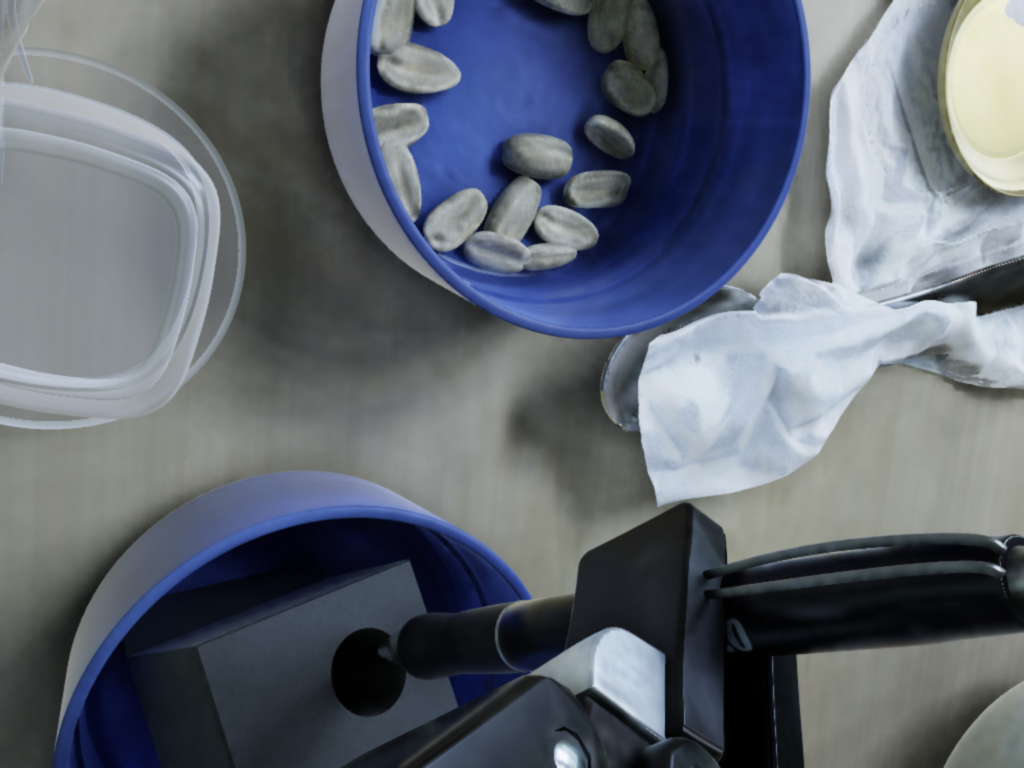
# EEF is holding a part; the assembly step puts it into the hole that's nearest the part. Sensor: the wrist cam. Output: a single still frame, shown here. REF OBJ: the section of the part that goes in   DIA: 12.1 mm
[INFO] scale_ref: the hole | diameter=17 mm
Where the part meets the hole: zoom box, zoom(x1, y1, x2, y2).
zoom(280, 498, 550, 768)
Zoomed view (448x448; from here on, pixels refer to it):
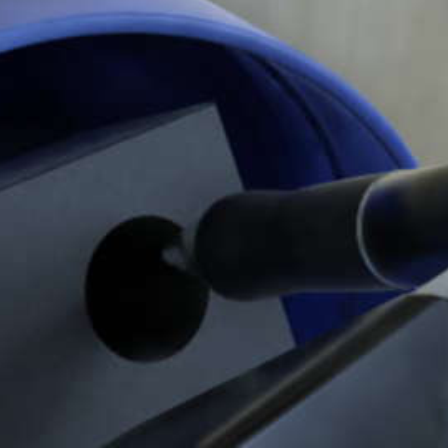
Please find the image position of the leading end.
(171,254)
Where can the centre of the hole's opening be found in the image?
(148,288)
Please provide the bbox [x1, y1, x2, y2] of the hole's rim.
[85, 215, 209, 363]
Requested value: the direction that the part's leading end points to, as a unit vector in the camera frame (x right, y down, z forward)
[-0.59, 0.25, 0.76]
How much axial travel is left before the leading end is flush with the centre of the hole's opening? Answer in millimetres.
2.3 mm
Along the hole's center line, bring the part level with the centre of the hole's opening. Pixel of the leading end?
(161,255)
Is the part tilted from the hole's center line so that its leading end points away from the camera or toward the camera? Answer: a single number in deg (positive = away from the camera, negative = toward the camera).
1
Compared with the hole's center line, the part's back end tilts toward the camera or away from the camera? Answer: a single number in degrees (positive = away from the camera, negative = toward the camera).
-1
